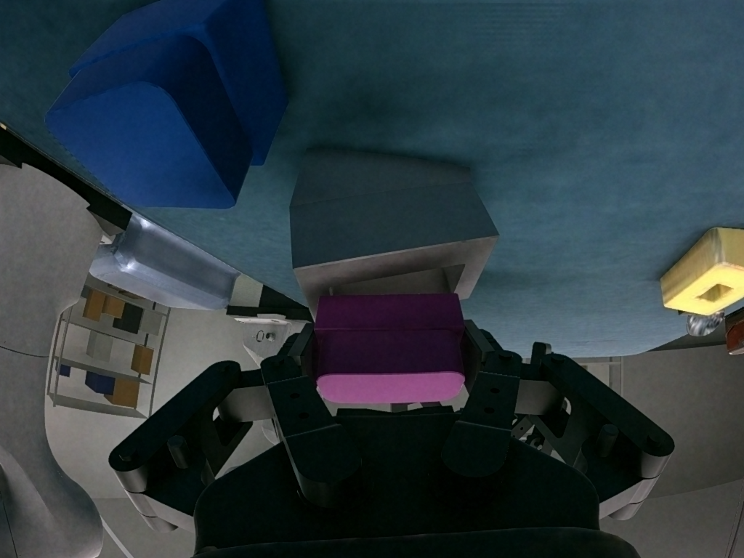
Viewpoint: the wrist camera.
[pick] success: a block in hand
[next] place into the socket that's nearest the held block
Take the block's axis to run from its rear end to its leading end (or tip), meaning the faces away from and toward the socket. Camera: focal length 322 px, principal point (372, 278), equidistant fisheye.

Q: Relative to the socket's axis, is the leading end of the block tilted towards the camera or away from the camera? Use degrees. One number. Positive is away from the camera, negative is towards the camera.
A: 16
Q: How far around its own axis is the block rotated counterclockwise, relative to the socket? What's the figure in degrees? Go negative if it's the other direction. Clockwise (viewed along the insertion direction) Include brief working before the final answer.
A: Across its leading end, its midline runs from (323, 316) to (453, 314)
Matched to the socket, that would run from (323, 316) to (453, 314)
So it's rolled about 0°
Answer: 0
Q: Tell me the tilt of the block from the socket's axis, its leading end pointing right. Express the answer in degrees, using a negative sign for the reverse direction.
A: 9
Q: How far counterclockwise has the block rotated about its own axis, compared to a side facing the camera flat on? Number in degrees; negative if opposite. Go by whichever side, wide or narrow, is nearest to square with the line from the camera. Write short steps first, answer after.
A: Across its leading end, its midline runs from (323, 316) to (453, 314)
Square to the camera, that would run from (323, 317) to (453, 313)
So it's rolled about 1° clockwise
Answer: -1
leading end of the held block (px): (388, 315)
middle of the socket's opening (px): (397, 292)
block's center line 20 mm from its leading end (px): (389, 351)
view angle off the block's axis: 51°
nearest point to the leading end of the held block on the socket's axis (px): (402, 311)
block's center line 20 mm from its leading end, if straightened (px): (398, 355)
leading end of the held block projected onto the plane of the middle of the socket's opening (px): (384, 297)
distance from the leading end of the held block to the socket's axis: 7.0 mm
